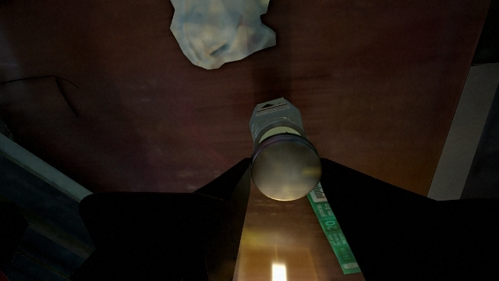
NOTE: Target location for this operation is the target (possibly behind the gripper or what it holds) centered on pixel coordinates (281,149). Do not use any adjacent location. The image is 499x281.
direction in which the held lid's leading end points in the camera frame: [0.08, -0.35, 0.93]
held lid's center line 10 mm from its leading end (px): (285, 172)
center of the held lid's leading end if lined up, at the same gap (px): (283, 154)
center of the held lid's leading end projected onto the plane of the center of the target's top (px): (282, 158)
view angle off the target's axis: 24 deg
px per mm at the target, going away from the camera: 1.3
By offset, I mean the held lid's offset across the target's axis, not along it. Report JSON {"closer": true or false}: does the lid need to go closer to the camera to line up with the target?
{"closer": true}
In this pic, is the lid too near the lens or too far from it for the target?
Too far
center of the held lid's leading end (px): (283, 164)
